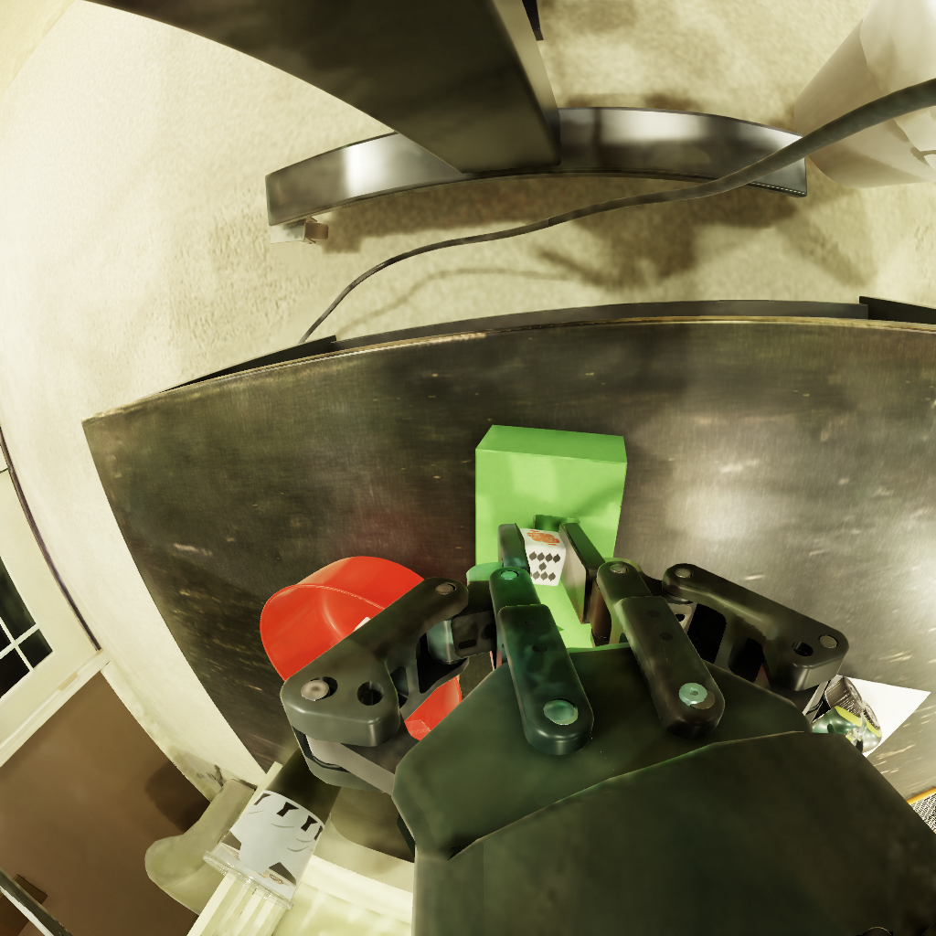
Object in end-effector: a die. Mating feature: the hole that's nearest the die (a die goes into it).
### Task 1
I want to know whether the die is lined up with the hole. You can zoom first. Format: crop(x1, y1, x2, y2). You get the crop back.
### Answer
crop(490, 490, 620, 620)
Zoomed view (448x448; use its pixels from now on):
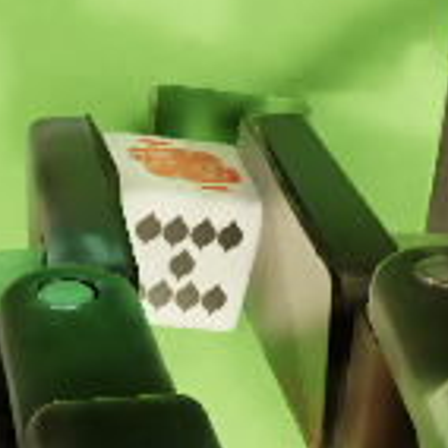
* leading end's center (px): x=155, y=198
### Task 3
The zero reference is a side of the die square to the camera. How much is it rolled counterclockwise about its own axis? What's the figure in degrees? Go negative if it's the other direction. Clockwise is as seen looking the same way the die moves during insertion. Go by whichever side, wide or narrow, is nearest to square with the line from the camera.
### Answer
-29
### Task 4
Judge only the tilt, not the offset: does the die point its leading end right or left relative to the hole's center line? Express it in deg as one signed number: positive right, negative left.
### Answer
-16
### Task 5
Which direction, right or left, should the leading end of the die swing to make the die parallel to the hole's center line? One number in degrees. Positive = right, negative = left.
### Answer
16
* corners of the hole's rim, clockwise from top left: x=148, y=82, x=312, y=100, x=294, y=236, x=139, y=218
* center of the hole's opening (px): x=223, y=161
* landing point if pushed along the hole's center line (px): x=162, y=173
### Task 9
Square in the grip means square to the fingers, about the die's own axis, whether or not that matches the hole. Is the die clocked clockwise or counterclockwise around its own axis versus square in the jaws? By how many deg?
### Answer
clockwise, 8 deg
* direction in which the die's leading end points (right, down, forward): [-0.03, -0.27, 0.96]
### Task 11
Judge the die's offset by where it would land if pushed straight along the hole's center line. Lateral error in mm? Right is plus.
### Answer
-7 mm
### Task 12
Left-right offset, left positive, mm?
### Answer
7 mm
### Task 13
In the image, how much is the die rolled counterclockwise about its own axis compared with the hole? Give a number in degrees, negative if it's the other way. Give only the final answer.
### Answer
-8
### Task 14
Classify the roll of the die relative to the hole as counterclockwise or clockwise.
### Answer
clockwise
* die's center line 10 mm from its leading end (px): x=170, y=239
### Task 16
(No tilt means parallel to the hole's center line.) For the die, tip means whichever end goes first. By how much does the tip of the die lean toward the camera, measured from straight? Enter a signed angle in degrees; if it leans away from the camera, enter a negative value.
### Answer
-10°
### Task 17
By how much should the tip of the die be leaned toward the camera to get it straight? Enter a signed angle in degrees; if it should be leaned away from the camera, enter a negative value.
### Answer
10°
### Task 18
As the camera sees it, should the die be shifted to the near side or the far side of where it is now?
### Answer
the near side
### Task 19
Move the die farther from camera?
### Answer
No
